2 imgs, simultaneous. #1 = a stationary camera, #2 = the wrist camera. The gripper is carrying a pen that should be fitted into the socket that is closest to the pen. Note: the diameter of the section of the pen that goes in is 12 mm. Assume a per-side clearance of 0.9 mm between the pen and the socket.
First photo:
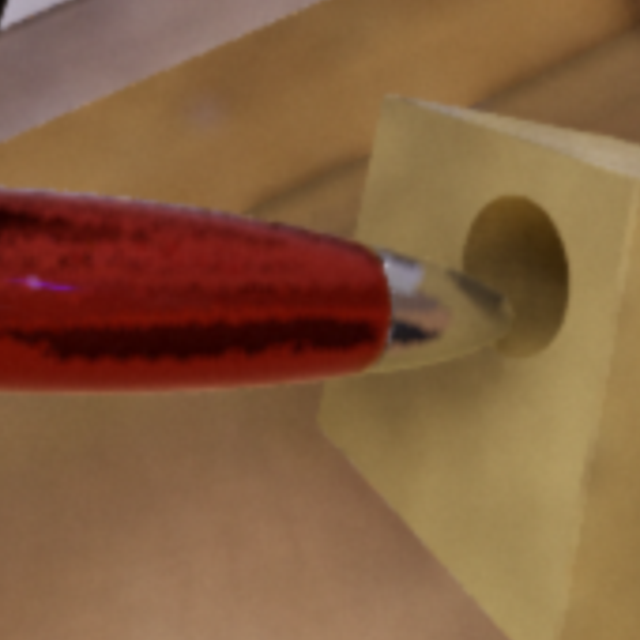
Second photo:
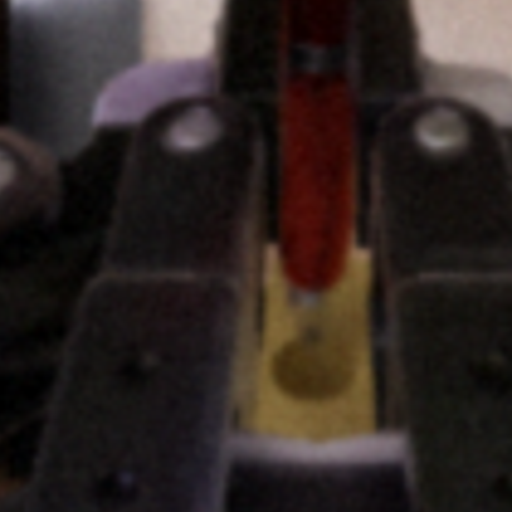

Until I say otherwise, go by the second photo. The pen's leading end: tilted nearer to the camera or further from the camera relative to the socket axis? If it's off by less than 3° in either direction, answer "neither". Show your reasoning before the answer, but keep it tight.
If it were straight, the pen would be seen about 45° from end-on
It's seen about 47° from end-on
Its tail end leans 47 - 45 = 2° further from the camera, so its leading end points nearer to the camera
Final answer: neither
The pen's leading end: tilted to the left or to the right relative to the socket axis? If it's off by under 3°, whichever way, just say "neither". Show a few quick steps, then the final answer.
Leading end at [313, 345]
50 mm back along its center line: [316, 69]
If it were straight, that would be at [321, 73]
The difference has a component of 4.8 px to the left
At about 7.27 px/mm, that's 4.8 / 7.27 = 0.7 mm
Its tail end leans asin(0.7 / 50) = 1° that way, so its leading end points to the right
Final answer: neither
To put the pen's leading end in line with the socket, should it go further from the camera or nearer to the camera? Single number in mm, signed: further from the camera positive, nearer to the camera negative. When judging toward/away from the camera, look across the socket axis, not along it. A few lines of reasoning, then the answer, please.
The second photo: leading end at [313, 345], socket at [314, 367]
The first photo: leading end at [499, 313], socket at [511, 274]
Let g be the gap along the axis, d the offset away from the second photo's camera, and s the offset to the right in the second photo
s ≈ -0.2 mm
In the second photo it looks 3.2 mm out along the axis: 0.7 g + 0.71 d = 3.2
In the first photo it looks 3.4 mm across the axis (down is positive): 0.99 d - 0.13 s = 3.4
Solving: g = 1.1 mm, d = 3.4 mm
Final answer: -3.4
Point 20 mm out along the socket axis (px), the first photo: [320, 253]
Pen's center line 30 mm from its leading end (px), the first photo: [189, 296]
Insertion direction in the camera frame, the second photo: [-0.03, 0.89, 0.45]
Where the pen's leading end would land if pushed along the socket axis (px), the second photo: [313, 351]
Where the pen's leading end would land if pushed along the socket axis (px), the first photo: [510, 314]
